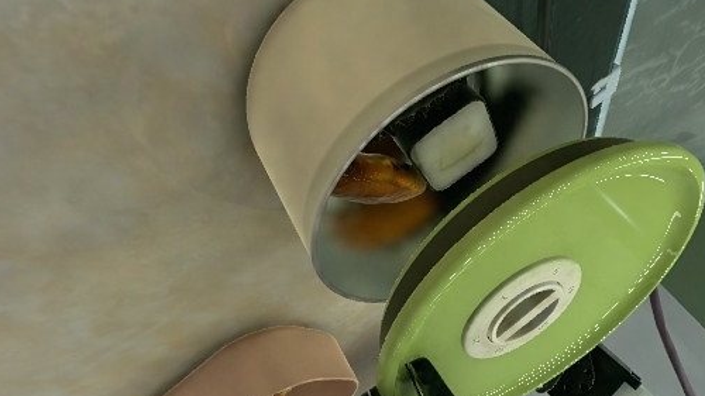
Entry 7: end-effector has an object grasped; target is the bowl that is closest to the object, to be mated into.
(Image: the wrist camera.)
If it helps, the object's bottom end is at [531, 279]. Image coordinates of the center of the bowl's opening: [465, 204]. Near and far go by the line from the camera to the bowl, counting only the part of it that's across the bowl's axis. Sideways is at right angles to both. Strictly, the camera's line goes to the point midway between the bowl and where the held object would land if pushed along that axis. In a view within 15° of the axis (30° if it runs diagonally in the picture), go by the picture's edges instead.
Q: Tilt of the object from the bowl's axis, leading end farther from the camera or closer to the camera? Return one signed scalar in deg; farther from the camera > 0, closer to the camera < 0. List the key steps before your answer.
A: If it were straight, the object would be seen about 74° from end-on
It's seen about 64° from end-on
Its rear end leans 74 - 64 = 10° closer to the camera, so its leading end points farther from the camera
Answer: 10
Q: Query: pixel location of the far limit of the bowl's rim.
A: [501, 247]
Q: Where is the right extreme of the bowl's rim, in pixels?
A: [581, 109]
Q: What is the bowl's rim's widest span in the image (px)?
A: 313 px
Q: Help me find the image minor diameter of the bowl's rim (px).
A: 168 px
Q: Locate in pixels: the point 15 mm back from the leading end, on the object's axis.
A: [558, 312]
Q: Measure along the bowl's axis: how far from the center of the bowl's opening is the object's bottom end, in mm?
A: 38.5 mm
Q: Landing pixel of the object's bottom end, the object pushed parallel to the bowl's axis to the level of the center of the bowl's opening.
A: [468, 203]
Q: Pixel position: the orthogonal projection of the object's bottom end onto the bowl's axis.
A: [527, 281]
